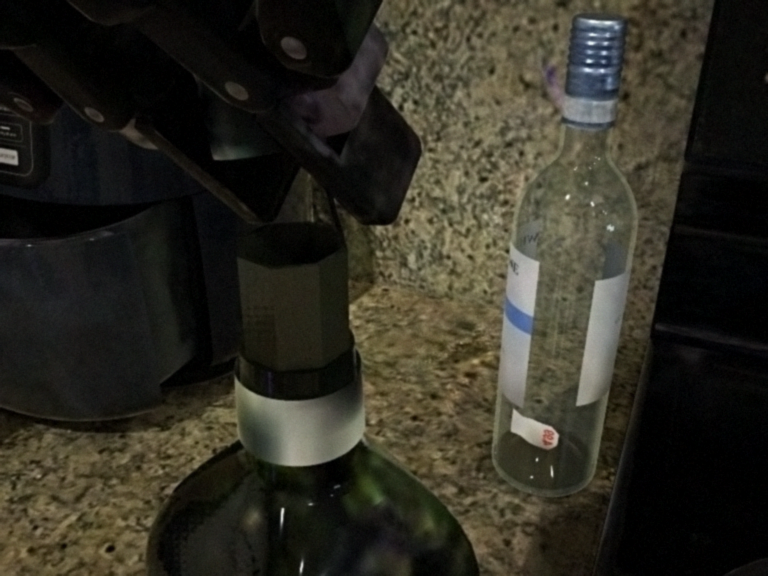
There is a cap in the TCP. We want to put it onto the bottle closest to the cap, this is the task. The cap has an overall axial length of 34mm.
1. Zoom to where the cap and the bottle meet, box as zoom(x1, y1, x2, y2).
zoom(200, 70, 450, 320)
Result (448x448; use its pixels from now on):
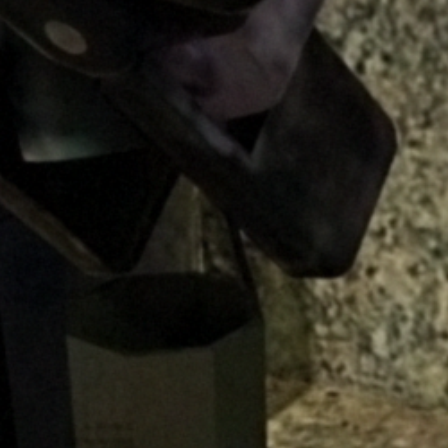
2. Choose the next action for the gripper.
Swing the cap's upper end 10° to the right and 12° nearer to the camera, pivoting on its lower end. Then guide it straight on.
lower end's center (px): (155, 131)
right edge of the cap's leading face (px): (285, 104)
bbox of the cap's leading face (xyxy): [23, 102, 284, 162]
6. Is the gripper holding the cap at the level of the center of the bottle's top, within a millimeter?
no
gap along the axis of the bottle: 23.0 mm
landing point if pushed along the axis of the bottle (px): (164, 311)
